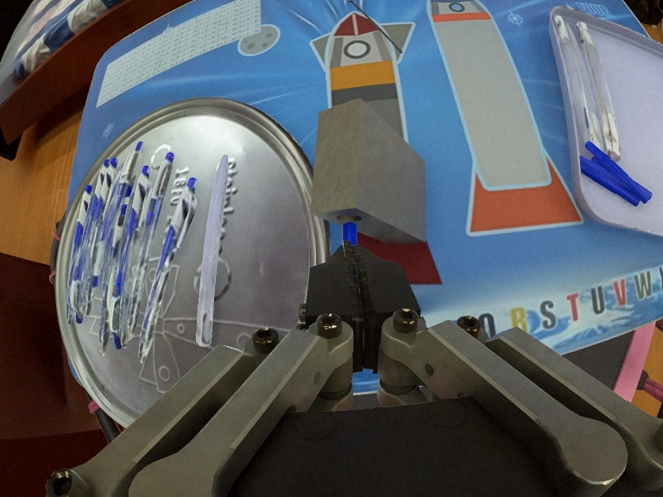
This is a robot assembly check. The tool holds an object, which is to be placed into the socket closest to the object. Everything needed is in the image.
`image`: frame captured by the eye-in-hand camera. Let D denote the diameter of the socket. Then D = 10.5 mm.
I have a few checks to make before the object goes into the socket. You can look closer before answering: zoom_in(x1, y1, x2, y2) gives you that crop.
zoom_in(290, 160, 390, 260)
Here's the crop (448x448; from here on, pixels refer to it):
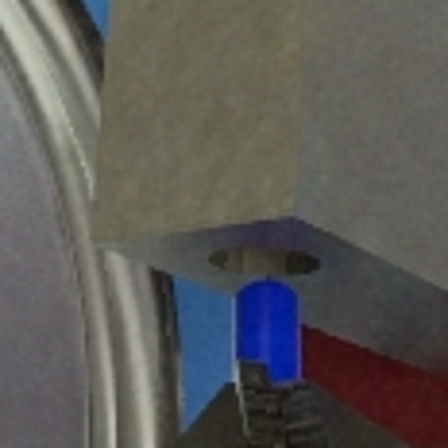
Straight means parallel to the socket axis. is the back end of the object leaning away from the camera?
no
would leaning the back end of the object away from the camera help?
yes
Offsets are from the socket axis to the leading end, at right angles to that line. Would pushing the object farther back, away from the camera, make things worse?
Yes
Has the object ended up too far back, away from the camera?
Yes
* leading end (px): [265, 286]
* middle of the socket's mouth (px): [265, 262]
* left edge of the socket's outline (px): [207, 259]
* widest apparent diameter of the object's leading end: 64 px
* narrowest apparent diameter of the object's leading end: 26 px
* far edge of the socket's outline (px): [264, 276]
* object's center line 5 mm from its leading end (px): [266, 336]
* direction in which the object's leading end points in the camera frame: [0.01, -0.94, 0.33]
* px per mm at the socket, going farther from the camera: 2.7
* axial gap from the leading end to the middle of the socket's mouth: 1.8 mm
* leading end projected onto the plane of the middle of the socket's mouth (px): [266, 268]
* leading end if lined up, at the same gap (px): [264, 281]
